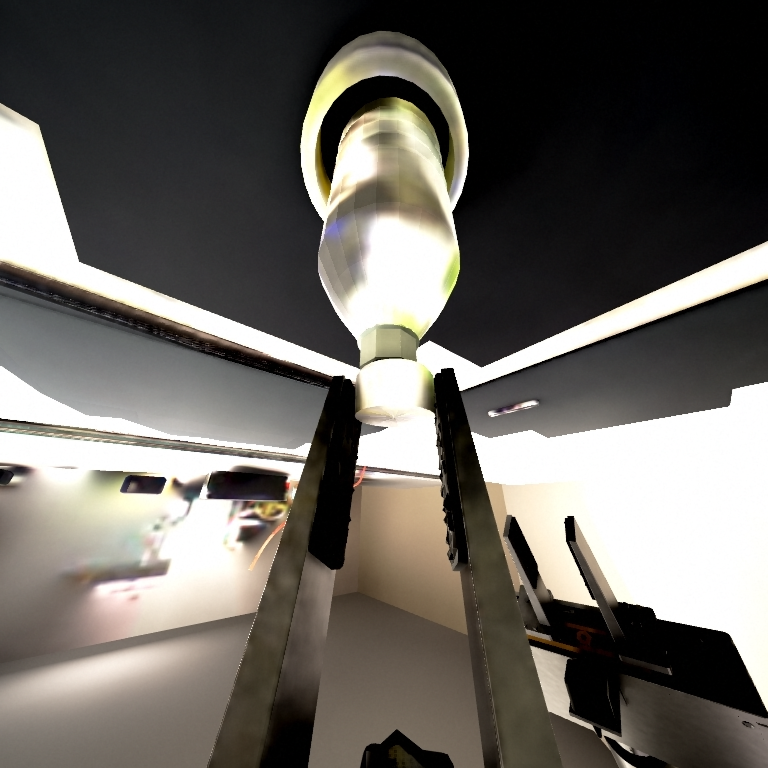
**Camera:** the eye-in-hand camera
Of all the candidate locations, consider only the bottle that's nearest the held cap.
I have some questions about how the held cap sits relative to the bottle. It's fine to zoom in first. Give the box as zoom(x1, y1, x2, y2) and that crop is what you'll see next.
zoom(340, 300, 460, 420)
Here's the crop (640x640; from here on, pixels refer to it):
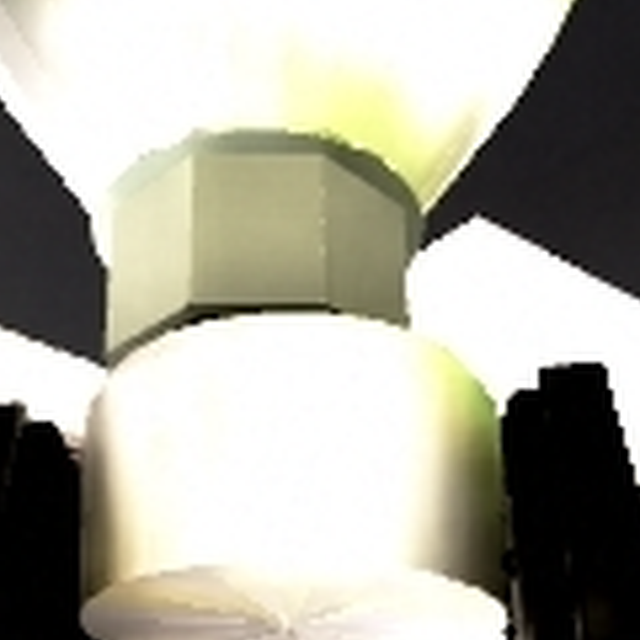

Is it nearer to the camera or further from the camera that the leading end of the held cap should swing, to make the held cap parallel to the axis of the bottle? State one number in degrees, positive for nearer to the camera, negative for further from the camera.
-3
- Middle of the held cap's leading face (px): [291, 401]

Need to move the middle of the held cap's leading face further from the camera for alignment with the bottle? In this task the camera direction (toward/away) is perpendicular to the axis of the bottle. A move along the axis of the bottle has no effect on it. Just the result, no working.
Yes
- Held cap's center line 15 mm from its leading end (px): [292, 606]
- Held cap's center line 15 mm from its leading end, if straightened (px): [293, 602]
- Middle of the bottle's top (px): [259, 383]
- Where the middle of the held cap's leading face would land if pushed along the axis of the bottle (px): [291, 359]
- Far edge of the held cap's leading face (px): [290, 476]

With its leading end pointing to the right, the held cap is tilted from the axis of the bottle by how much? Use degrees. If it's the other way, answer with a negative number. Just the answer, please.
0

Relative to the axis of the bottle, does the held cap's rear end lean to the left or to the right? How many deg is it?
0°
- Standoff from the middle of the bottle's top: 3.4 mm
